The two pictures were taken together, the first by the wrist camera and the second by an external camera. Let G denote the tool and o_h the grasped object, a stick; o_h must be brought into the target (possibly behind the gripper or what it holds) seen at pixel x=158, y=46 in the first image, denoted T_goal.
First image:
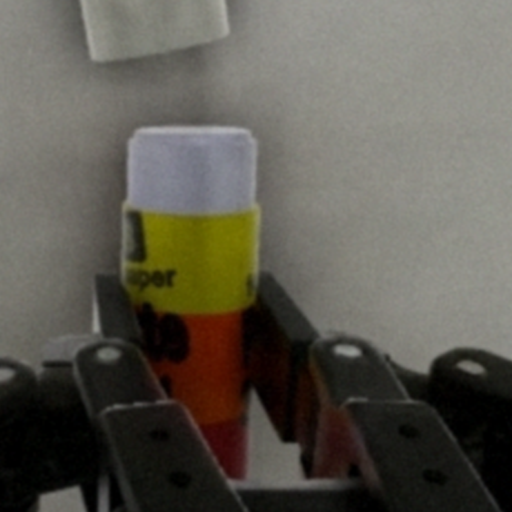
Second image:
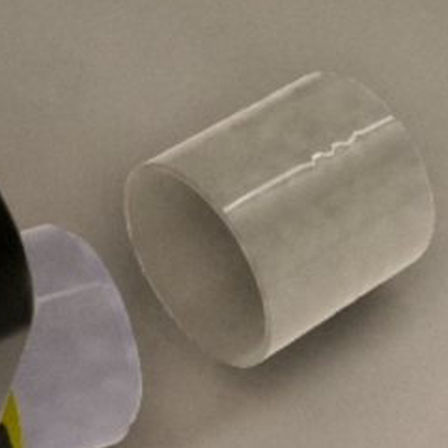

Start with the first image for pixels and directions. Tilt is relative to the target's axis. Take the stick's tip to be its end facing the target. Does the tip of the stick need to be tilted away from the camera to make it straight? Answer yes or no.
no

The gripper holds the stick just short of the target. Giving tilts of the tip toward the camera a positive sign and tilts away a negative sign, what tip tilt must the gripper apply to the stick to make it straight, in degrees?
+7°

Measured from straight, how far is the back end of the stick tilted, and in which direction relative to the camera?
7°, toward the camera

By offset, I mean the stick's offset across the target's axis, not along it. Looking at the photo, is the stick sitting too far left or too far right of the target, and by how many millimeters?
Too far right, 4.1 mm

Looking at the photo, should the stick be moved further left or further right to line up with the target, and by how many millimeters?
Further left, 4.1 mm

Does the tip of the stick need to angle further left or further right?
Further left

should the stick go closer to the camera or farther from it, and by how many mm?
farther from the camera, 3.9 mm
